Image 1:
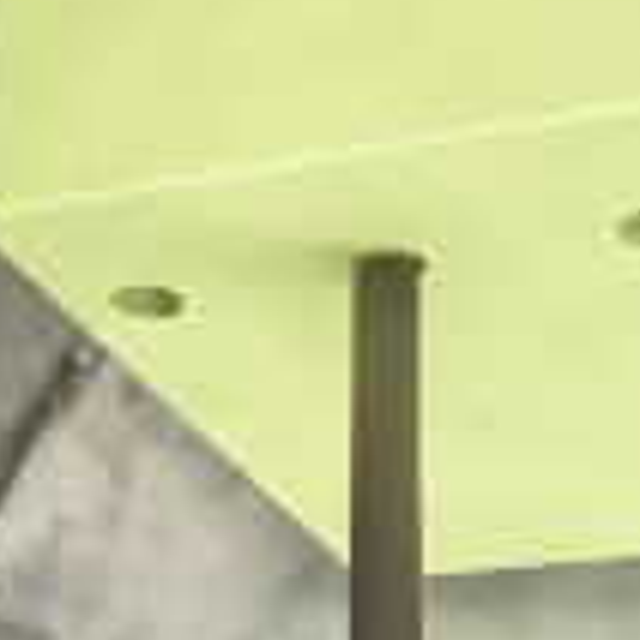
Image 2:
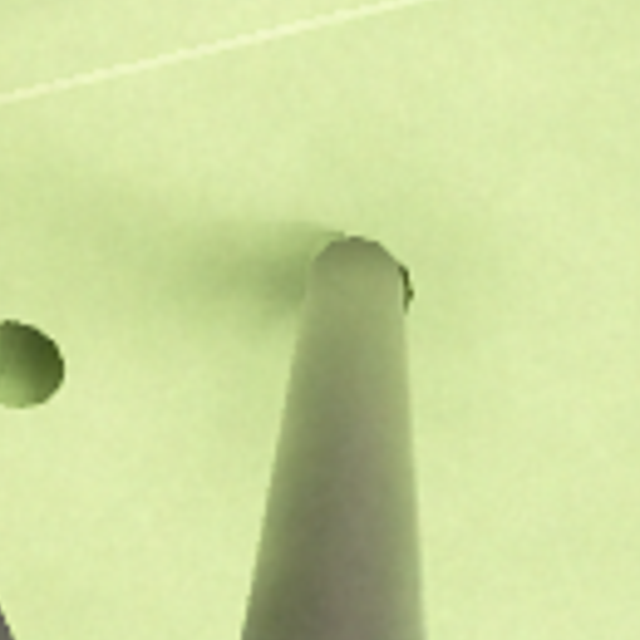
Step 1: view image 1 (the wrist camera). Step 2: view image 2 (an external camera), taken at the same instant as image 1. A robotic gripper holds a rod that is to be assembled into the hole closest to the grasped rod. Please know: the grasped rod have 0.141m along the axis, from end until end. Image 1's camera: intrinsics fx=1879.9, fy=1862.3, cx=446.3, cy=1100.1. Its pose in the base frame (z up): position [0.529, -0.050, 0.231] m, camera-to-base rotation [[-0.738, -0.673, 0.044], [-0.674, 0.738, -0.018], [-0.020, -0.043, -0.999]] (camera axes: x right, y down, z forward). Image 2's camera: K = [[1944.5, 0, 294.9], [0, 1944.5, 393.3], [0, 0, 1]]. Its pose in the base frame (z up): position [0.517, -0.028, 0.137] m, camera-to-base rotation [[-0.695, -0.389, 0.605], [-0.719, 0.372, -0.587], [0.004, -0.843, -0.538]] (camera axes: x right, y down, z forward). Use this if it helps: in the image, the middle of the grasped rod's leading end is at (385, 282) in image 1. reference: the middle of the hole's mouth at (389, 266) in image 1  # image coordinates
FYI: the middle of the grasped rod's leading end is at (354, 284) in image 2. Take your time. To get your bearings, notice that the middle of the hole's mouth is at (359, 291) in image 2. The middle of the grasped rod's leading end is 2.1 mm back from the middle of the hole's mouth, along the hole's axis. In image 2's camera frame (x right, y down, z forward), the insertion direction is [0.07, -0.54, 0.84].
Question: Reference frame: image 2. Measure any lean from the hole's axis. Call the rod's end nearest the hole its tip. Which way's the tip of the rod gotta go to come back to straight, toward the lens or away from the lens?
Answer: Toward

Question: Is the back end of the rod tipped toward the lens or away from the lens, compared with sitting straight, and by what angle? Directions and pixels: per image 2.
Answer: Toward the lens, 18°

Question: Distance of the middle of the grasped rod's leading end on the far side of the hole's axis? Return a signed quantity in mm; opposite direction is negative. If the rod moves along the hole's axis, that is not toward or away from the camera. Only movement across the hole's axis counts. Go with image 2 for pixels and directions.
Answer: -1.7
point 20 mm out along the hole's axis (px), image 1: (387, 506)
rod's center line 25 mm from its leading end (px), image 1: (385, 537)
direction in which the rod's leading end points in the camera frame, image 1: [-0.01, -0.94, 0.35]
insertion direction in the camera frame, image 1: [0.01, -1.00, 0.04]
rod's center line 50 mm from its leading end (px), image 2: (337, 585)
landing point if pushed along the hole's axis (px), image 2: (356, 266)
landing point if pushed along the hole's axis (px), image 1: (385, 256)
